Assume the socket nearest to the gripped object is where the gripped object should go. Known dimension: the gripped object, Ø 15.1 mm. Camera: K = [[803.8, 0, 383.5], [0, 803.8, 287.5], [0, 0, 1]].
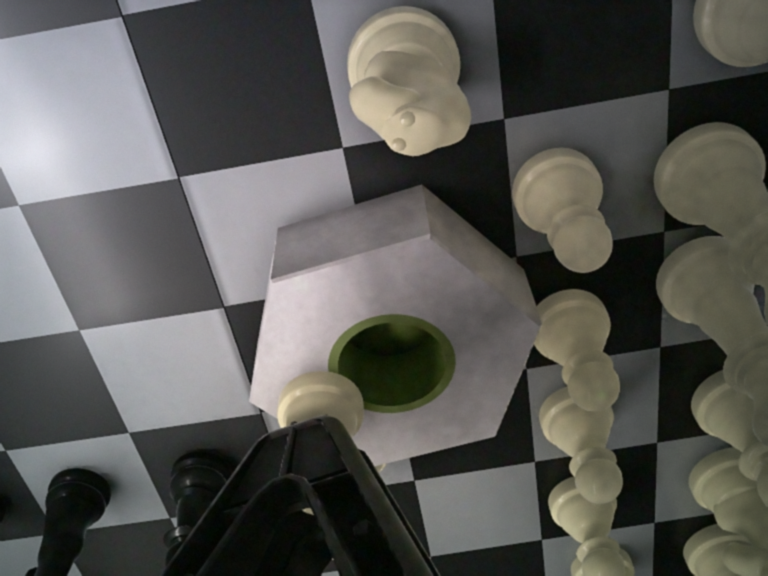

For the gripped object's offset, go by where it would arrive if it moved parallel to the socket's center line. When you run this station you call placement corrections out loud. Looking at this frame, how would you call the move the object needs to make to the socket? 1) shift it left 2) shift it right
2
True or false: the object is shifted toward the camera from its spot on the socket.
False
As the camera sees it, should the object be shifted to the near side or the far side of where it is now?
the near side
